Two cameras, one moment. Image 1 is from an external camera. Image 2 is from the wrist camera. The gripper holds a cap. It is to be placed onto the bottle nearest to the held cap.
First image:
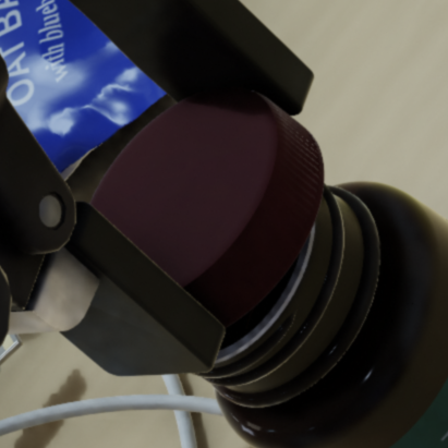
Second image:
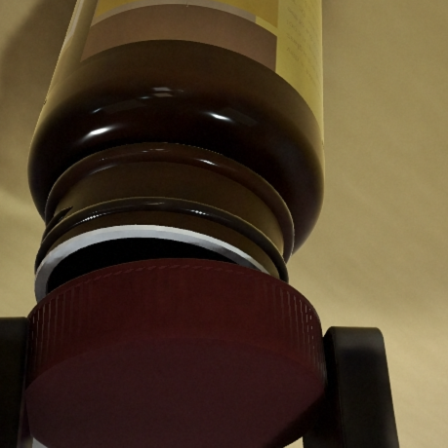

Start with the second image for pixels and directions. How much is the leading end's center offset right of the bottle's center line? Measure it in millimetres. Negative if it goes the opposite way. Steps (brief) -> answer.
Leading end at (173, 343), bottle at (158, 308)
Gap along the axis ≈ 4.3 mm
Pushed straight on, it lands at (176, 317)
Its miss has a component of 18.9 px right
Scale that way ≈ 7.08 px/mm
Offset = 18.9 / 7.08 = 2.7 mm
Answer: 2.7

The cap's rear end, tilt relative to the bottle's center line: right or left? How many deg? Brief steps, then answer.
Leading end at (173, 343)
10 mm back along its center line: (174, 410)
If it were straight, that would be at (164, 409)
The difference has a component of 9.8 px right
At about 7.64 px/mm, that's 9.8 / 7.64 = 1.3 mm
Its rear end leans asin(1.3 / 10) = 7° that way, so its leading end points left
Answer: Right, 7 degrees

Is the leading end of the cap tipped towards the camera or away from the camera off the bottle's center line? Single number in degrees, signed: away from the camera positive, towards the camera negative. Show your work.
If it were straight, the cap would be seen about 59° from end-on
It's seen about 60° from end-on
Its rear end leans 60 - 59 = 1° away from the camera, so its leading end points towards the camera
Answer: -1

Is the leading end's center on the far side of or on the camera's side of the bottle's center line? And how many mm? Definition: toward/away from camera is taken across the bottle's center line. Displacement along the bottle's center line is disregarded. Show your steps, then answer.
The second image: leading end at (173, 343), bottle at (158, 308)
The first image: leading end at (220, 231), bottle at (228, 259)
Let g be the gap along the axis, d the offset away from the second image's camera, and s the offset to the right in the second image
s ≈ 2.7 mm
In the second image it looks 4.5 mm out along the axis: 0.83 g + 0.55 d - 0.01 s = 4.5
In the first image it looks 3.3 mm out along the axis: 0.8 g - 0.54 d + 0.27 s = 3.3
Solving: g = 4.3 mm, d = 1.7 mm
Answer: Far side, 1.7 mm
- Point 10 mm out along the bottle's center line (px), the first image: (183, 233)
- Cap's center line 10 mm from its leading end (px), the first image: (178, 197)
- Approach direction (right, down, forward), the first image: [0.65, 0.41, 0.64]
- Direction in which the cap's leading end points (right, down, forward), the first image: [0.60, 0.52, 0.60]
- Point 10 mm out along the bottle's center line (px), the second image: (149, 371)
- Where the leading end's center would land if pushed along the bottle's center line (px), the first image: (239, 243)
